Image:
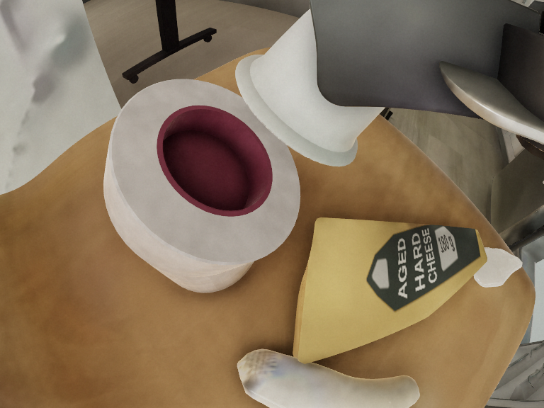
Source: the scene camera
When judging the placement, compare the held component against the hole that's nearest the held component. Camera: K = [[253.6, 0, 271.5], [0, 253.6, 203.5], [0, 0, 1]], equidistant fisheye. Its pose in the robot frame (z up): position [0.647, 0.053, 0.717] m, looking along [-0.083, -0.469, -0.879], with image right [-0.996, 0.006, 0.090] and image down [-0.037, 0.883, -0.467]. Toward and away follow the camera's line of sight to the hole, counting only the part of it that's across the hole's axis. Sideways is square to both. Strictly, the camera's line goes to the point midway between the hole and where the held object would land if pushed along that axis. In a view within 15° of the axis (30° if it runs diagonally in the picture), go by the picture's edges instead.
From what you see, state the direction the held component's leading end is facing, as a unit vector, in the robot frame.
[0.46, 0.05, -0.88]
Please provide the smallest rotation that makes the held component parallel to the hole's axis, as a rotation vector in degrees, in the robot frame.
[-3, -4, -2]
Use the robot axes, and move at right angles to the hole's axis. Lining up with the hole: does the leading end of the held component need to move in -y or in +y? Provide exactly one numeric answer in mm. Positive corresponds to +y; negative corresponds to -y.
-1.8
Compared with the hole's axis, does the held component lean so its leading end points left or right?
right
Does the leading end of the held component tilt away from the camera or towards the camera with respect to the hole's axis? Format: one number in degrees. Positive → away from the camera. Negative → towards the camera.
-1
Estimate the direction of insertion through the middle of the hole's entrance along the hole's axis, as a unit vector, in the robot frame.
[0.53, 0.00, -0.85]
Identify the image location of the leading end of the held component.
(301, 105)
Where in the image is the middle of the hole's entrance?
(220, 154)
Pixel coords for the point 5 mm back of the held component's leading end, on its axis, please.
(313, 92)
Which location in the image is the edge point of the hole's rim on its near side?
(184, 191)
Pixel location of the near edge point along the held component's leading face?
(274, 137)
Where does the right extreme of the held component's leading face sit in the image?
(354, 155)
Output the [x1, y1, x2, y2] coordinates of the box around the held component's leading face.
[234, 57, 355, 168]
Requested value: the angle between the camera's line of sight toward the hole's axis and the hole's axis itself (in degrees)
44°
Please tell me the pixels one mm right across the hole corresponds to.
2.9
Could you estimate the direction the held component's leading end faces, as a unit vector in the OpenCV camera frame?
[-0.54, 0.44, 0.71]
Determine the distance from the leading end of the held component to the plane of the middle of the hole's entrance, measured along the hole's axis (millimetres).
33.1 mm
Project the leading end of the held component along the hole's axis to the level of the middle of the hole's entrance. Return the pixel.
(236, 165)
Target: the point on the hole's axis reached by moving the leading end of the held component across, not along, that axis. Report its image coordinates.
(282, 89)
